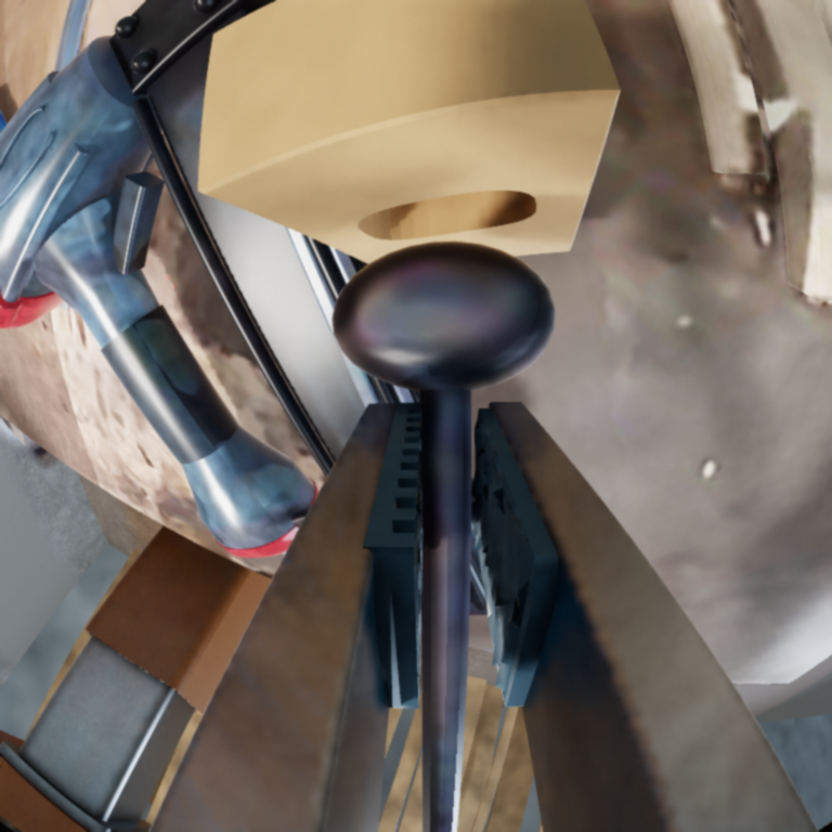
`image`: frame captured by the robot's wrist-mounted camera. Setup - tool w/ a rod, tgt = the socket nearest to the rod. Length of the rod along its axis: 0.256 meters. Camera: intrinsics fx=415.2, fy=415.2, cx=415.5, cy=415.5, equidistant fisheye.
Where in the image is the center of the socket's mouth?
[447, 217]

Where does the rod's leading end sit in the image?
[440, 253]

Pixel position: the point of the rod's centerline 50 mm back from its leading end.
[444, 528]

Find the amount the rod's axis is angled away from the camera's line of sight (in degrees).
67°

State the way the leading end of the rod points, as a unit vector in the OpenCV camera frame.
[-0.01, -1.00, 0.02]

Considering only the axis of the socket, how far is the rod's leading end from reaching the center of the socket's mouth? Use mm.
12.5 mm

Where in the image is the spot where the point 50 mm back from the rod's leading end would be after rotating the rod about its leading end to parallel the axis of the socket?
[465, 515]

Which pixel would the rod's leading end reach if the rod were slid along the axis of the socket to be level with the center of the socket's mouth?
[433, 192]

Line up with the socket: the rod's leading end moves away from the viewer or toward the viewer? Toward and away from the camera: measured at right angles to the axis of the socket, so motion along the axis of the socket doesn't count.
Away

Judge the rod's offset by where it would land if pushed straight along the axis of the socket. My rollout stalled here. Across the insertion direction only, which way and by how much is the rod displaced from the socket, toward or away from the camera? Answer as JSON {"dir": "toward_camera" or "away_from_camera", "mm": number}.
{"dir": "toward_camera", "mm": 16.0}

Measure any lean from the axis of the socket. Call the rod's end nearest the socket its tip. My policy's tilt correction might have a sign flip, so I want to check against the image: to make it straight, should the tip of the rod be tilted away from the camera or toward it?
The tip should be tilted toward the camera.

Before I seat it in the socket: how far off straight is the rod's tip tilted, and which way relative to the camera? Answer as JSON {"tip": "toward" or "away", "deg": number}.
{"tip": "away", "deg": 9}

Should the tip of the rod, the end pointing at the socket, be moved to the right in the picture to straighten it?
No

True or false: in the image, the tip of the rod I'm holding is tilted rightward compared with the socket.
True

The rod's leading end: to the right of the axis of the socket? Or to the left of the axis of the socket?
Left

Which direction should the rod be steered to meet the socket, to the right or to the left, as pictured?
It should be steered to the right.
